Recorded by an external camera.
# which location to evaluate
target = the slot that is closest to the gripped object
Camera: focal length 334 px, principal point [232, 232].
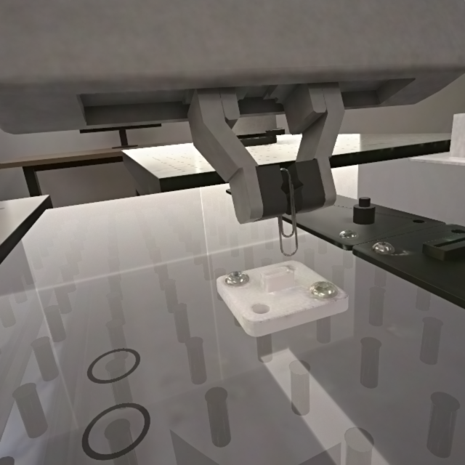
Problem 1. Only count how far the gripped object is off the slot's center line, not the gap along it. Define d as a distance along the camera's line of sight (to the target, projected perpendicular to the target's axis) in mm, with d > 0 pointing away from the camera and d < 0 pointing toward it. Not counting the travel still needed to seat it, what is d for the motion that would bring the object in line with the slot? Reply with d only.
-5.6
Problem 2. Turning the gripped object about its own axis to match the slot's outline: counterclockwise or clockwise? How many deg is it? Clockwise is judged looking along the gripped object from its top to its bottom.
counterclockwise, 0.1°
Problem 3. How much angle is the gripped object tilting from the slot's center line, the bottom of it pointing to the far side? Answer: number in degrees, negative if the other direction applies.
-5.7
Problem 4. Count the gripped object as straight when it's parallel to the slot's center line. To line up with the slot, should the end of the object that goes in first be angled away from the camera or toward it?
away
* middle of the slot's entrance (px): [276, 271]
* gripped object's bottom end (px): [290, 256]
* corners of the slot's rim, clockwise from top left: [264, 273], [286, 268], [289, 270], [266, 275]
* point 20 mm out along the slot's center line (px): [274, 222]
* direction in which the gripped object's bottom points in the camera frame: [0.11, 0.97, 0.21]
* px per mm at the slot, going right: 2.6
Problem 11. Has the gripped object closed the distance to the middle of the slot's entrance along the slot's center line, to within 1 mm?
no
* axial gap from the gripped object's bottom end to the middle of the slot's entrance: 4.0 mm
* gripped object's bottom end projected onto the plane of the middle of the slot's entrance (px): [290, 265]
